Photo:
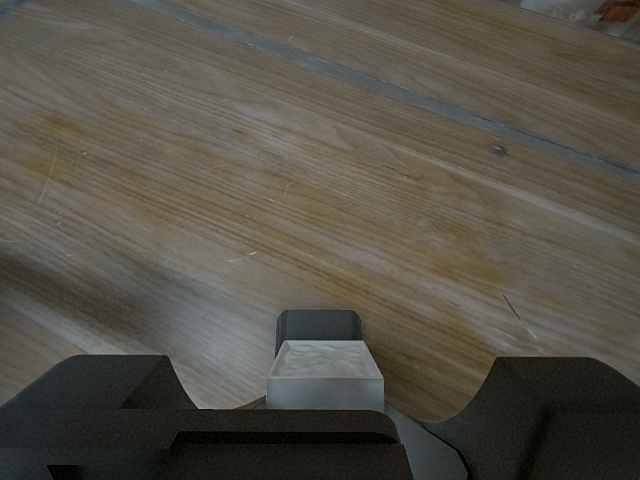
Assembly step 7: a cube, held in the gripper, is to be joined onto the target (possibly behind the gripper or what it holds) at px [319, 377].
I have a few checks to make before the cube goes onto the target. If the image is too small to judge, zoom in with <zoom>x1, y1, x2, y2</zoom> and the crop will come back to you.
<zoom>150, 160, 470, 480</zoom>
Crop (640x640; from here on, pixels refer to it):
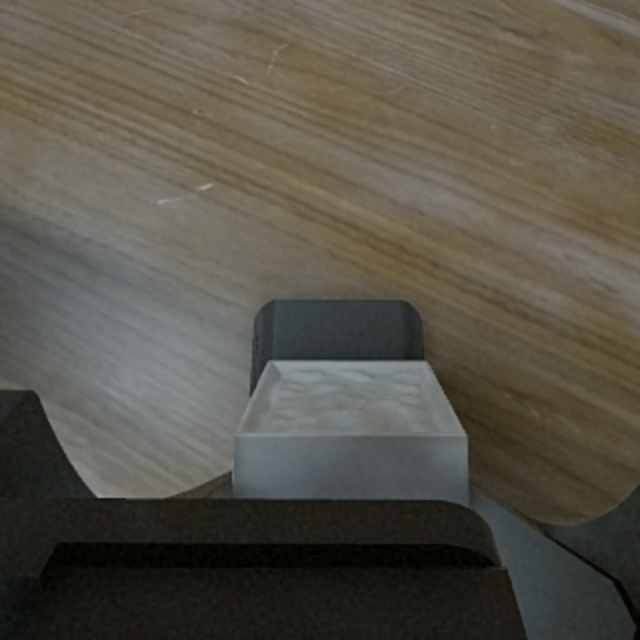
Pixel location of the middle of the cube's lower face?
(347, 444)
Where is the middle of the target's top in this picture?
(339, 434)
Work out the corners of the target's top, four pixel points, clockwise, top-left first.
(271, 298), (406, 299), (420, 596), (255, 600)
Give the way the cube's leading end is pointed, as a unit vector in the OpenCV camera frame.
[0.00, 0.08, 1.00]
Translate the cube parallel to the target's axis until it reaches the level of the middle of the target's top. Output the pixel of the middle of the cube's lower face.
(345, 439)
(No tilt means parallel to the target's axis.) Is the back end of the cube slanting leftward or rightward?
It slants leftward.
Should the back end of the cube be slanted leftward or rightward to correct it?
It should be slanted rightward.
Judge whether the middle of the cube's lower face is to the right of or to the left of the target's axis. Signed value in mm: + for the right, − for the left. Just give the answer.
2.3
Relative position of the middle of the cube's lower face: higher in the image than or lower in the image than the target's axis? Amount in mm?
1.7 mm lower
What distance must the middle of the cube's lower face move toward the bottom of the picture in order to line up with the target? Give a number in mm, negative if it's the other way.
-1.7
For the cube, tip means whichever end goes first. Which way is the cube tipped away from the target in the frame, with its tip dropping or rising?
rising
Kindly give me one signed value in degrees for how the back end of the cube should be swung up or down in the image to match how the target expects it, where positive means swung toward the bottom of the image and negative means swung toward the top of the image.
-17°
